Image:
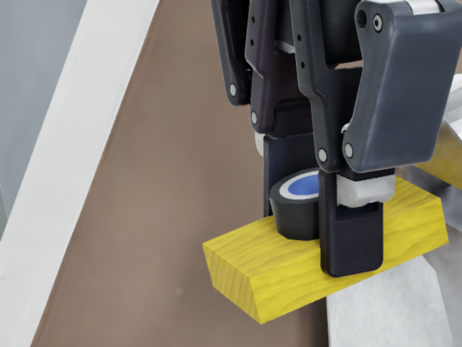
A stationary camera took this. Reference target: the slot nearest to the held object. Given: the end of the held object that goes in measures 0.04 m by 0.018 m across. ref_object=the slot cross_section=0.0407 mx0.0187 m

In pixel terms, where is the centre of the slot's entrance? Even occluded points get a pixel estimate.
(437, 198)
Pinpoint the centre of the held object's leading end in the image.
(415, 204)
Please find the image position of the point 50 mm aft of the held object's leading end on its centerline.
(295, 255)
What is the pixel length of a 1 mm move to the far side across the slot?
1.2
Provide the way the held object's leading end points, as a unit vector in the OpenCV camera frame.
[0.88, -0.35, 0.31]
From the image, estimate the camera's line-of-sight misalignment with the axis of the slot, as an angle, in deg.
65°
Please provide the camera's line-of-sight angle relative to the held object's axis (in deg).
66°
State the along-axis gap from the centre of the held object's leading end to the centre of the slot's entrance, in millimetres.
6 mm
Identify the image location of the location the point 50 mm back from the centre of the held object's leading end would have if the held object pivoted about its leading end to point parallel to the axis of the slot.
(297, 259)
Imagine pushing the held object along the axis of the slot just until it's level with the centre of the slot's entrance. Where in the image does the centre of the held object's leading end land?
(429, 198)
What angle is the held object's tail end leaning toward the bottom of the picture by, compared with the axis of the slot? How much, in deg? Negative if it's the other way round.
-2
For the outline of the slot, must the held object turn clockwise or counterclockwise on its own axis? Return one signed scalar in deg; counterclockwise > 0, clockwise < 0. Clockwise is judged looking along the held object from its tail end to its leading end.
-3
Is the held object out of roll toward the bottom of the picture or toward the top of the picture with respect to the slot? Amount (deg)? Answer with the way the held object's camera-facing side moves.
up, 3°
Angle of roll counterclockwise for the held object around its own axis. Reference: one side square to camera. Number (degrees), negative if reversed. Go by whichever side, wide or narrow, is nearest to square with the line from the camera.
-27
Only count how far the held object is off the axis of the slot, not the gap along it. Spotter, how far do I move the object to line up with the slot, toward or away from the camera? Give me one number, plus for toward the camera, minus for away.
+6 mm
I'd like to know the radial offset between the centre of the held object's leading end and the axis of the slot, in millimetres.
6 mm
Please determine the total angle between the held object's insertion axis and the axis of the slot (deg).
2°
